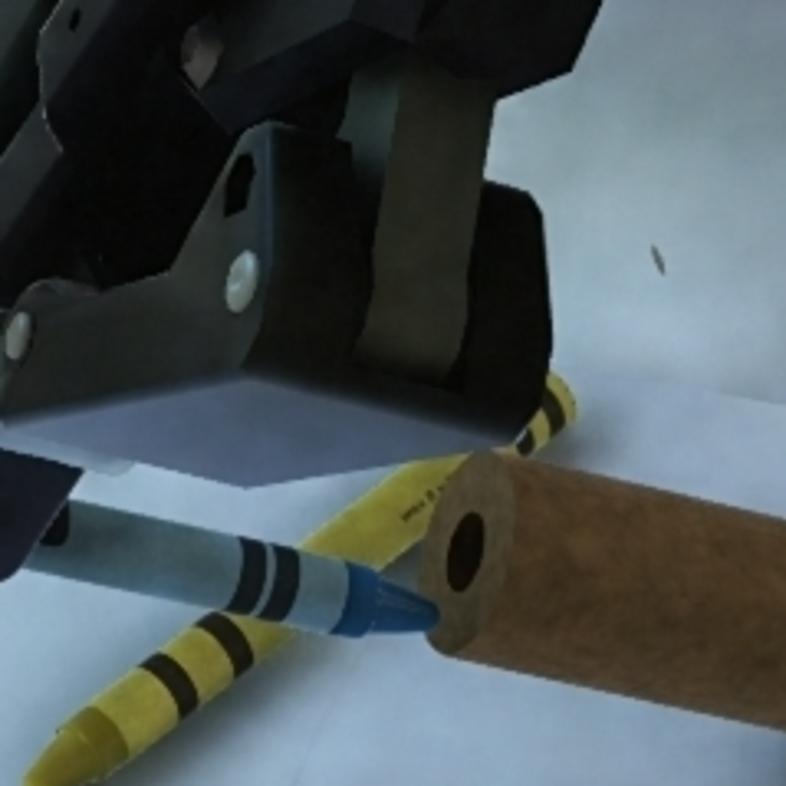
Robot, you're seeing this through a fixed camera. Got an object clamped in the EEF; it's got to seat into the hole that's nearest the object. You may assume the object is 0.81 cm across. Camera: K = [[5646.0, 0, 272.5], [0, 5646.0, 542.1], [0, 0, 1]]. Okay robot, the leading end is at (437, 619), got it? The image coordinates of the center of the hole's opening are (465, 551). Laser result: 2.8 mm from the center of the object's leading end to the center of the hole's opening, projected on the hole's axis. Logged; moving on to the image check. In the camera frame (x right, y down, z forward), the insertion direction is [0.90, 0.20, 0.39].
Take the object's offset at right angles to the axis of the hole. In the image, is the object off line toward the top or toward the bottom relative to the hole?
Toward the bottom
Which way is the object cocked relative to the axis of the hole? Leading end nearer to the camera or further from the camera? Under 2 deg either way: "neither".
neither
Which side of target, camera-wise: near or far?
Near.
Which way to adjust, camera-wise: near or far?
Far.
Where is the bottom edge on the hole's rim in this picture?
(456, 592)
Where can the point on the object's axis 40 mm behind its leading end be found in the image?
(91, 543)
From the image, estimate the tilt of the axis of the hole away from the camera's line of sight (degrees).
65 deg
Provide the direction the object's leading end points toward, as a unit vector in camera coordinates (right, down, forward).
[0.90, 0.20, 0.40]
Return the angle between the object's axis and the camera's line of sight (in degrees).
65 deg
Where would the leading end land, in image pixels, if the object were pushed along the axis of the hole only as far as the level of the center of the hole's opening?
(461, 624)
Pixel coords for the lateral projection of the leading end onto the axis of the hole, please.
(442, 546)
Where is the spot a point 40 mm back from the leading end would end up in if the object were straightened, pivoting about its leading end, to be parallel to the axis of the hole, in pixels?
(90, 541)
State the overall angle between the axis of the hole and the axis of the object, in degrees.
1 deg
